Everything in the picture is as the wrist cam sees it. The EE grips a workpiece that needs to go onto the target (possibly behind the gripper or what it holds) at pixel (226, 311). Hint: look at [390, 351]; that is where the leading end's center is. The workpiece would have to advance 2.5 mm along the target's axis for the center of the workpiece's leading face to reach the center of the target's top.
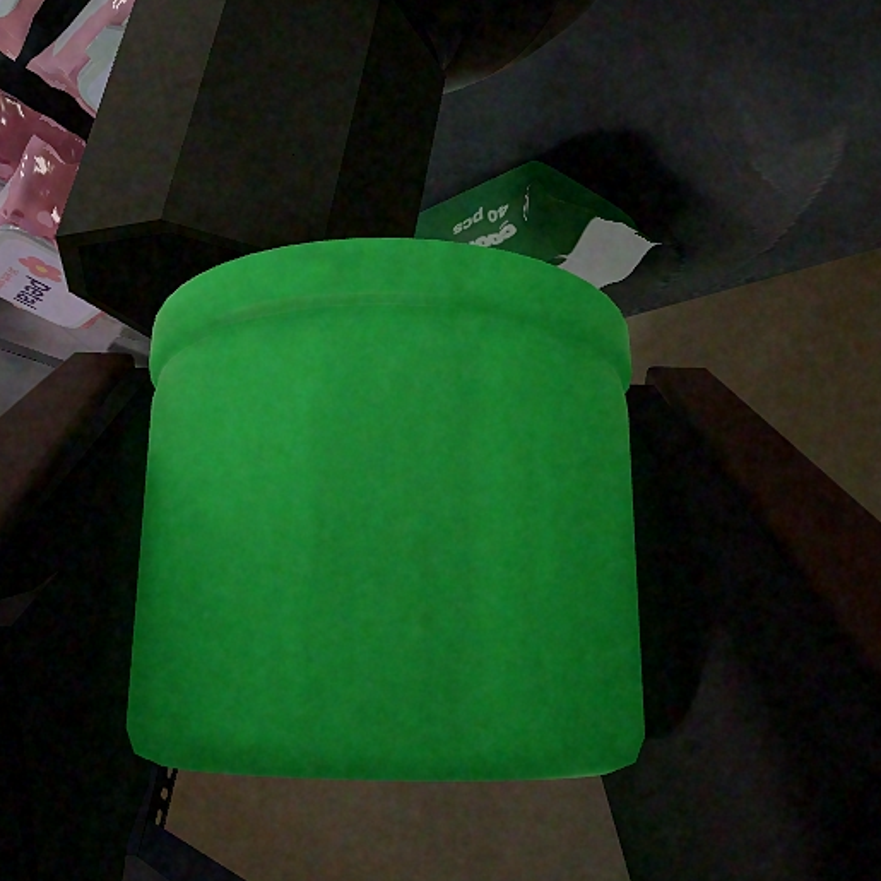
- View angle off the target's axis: 69 deg
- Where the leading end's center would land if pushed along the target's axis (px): [396, 316]
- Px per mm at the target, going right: 14.1
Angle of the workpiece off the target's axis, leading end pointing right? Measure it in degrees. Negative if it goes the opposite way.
-9
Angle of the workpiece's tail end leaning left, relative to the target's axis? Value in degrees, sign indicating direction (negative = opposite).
-9
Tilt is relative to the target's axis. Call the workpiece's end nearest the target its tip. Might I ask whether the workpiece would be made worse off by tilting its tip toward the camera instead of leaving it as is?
No
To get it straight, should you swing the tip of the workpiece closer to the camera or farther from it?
closer
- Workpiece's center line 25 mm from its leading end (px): [384, 760]
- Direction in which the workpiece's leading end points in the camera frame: [0.02, -0.95, 0.33]
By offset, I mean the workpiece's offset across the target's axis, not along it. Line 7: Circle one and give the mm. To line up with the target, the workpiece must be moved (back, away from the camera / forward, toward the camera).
Back, away from the camera, 6.3 mm
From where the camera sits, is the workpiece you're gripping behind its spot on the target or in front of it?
In front
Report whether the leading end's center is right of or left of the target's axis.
Right
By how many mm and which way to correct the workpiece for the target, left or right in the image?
11.5 mm left
